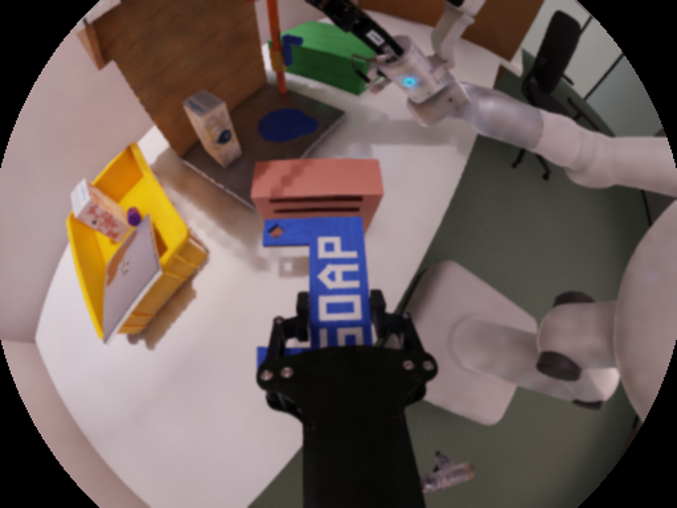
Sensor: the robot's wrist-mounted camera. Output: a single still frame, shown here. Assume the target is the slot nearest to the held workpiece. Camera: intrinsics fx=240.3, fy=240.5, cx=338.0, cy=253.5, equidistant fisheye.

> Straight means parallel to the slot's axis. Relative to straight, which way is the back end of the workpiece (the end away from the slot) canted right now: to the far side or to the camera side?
Camera side

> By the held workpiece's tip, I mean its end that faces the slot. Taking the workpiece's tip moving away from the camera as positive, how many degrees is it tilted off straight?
7°

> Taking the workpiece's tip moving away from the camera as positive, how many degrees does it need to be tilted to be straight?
-7°

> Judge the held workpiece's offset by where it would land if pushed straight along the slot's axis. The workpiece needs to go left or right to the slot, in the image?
Right

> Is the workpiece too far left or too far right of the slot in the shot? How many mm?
Left, 2.7 mm
